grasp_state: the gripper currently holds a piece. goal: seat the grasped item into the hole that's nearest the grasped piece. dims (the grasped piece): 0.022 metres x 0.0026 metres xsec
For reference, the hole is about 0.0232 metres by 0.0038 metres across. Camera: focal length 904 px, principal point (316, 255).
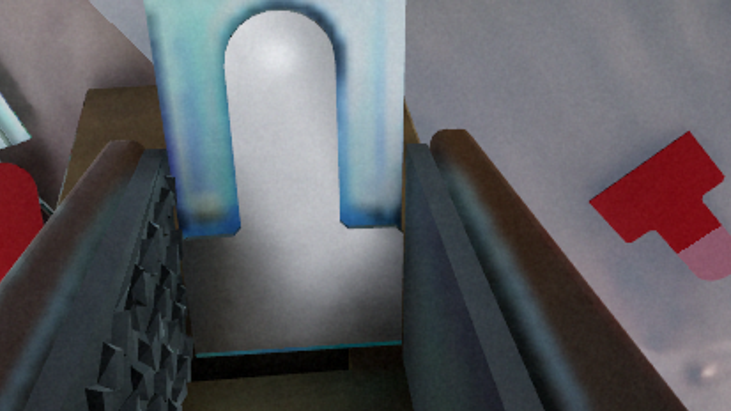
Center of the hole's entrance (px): (246, 365)
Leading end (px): (299, 348)
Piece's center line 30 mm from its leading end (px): (281, 94)
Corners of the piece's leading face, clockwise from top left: (198, 346), (398, 333), (401, 349), (196, 362)
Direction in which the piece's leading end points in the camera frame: [0.04, 0.82, 0.58]
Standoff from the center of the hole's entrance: 3 mm
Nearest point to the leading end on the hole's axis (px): (244, 348)
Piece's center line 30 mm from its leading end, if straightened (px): (286, 97)
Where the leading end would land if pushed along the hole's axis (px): (299, 365)
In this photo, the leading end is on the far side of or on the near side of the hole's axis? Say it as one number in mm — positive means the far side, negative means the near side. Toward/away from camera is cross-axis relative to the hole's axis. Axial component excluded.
-1
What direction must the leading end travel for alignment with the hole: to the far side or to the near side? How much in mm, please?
Far side, 1 mm
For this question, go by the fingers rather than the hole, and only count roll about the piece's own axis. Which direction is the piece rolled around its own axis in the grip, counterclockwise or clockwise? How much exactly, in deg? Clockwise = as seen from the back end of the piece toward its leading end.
Counterclockwise, 1°
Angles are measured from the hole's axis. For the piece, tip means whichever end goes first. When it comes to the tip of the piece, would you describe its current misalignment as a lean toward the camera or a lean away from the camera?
Toward
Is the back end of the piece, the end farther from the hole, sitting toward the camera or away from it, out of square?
Away from it
